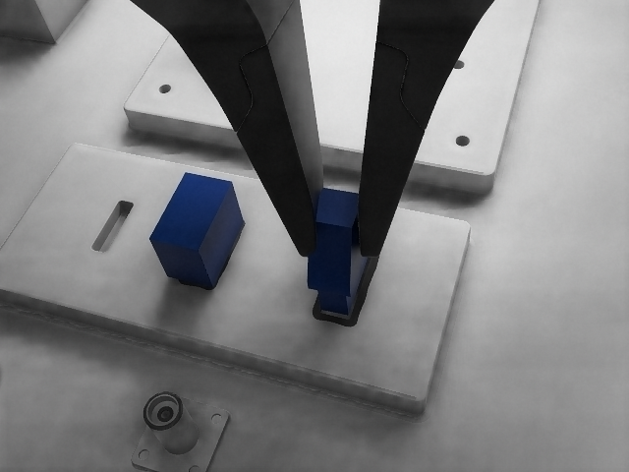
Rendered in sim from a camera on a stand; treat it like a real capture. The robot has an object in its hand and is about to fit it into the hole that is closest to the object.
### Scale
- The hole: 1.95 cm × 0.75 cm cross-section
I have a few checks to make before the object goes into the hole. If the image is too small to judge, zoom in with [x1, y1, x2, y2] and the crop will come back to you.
[240, 180, 400, 340]
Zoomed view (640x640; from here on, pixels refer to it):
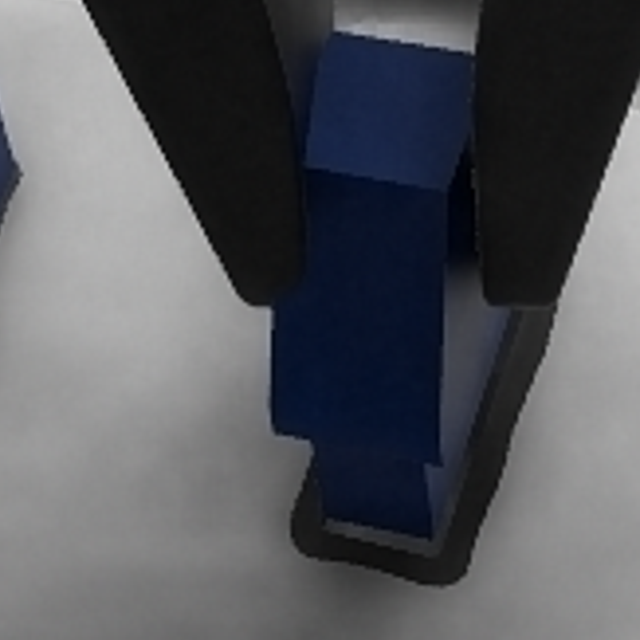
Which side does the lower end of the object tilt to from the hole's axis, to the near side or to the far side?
near side
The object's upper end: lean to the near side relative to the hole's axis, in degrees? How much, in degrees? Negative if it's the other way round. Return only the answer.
-4
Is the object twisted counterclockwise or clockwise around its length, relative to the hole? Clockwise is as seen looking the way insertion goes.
counterclockwise
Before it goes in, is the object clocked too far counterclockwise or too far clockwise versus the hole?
counterclockwise
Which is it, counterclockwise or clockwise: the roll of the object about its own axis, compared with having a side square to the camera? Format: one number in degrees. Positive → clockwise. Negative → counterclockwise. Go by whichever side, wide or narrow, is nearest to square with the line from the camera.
21
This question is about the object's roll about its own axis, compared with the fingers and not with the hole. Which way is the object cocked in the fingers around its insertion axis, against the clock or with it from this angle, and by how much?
With the clock, 12°
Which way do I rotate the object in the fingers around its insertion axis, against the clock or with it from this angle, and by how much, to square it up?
Against the clock, 12°
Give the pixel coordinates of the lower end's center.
[421, 404]
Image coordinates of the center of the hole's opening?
[427, 408]
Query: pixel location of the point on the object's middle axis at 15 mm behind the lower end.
[403, 245]
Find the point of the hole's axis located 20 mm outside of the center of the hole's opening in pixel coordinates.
[403, 213]
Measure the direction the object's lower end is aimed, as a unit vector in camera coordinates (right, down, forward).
[0.10, 0.64, 0.76]
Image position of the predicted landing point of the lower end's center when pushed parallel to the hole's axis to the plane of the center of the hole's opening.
[422, 411]
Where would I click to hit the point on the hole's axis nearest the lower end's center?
[426, 401]
